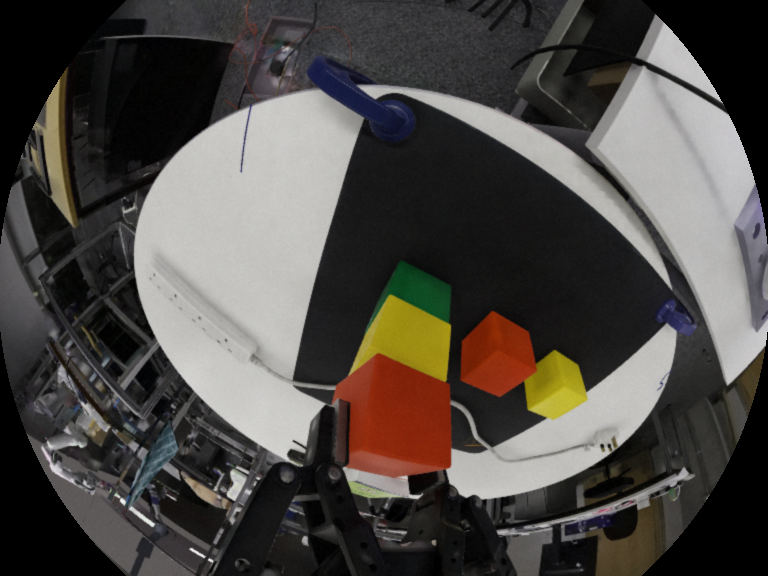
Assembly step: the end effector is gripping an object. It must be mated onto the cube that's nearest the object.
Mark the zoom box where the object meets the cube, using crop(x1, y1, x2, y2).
crop(260, 260, 510, 510)
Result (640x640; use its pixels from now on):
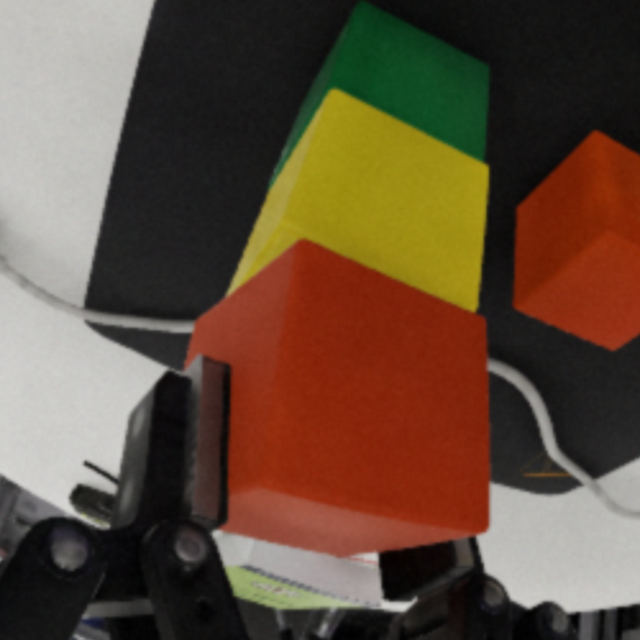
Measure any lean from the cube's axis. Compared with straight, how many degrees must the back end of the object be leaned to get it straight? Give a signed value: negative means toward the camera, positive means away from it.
-4.0°
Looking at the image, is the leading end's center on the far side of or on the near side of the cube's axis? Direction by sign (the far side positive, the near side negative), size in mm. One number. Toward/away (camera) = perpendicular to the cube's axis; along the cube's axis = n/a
-6.8
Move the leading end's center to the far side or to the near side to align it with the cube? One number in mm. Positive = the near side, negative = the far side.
-6.8
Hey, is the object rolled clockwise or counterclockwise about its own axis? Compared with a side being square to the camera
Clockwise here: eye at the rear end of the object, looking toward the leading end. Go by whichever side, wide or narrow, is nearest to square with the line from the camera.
Clockwise
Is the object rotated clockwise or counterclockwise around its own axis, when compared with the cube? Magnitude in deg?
Clockwise, 10.5 degrees
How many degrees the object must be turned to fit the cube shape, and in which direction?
10.5° counterclockwise
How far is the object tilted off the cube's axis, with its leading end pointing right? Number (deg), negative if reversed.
-7.6
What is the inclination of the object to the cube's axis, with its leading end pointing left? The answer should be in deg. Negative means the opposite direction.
7.6
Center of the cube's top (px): [337, 320]
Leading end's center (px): [335, 320]
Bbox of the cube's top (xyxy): [215, 223, 480, 390]
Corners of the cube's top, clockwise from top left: [280, 223], [480, 312], [379, 390], [215, 321]
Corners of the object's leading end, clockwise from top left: [193, 318], [301, 232], [489, 314], [358, 380]
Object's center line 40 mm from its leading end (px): [315, 486]
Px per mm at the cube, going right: 4.1
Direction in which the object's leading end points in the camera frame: [0.11, -0.65, 0.75]
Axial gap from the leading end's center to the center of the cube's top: 4.5 mm
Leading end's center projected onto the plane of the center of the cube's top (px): [339, 304]
